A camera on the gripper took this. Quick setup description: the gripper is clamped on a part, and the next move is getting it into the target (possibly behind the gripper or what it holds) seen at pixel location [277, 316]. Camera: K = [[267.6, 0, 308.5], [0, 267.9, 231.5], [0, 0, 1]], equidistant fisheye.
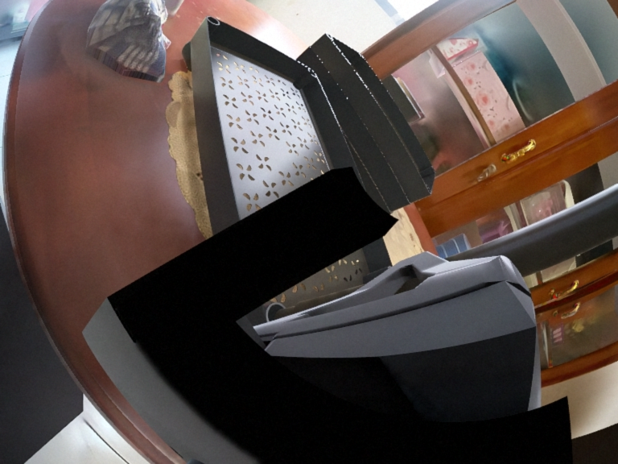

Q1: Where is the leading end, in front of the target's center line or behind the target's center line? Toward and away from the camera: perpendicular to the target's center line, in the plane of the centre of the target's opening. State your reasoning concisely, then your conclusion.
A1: Leading end at (283, 320), target at (277, 316)
Gap along the axis ≈ 1.3 mm
Pushed straight in, it lands at (281, 320)
Its miss has a component of 2.7 px away from the viewer
Scale that way ≈ 1.29 px/mm
Offset = 2.7 / 1.29 = 2.1 mm
Answer: Behind
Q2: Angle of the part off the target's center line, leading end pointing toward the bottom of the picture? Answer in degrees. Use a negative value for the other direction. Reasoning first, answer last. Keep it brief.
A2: Leading end at (283, 320)
50 mm back along its center line: (354, 305)
If it were straight, that would be at (353, 304)
The difference has a component of 0.9 px toward the bottom of the picture
At about 2.13 px/mm, that's 0.9 / 2.13 = 0.4 mm
Its back end leans asin(0.4 / 50) = 0° that way
Answer: 0
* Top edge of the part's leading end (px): (280, 309)
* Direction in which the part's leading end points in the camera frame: [-0.72, 0.35, 0.60]
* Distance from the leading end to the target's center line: 3.6 mm
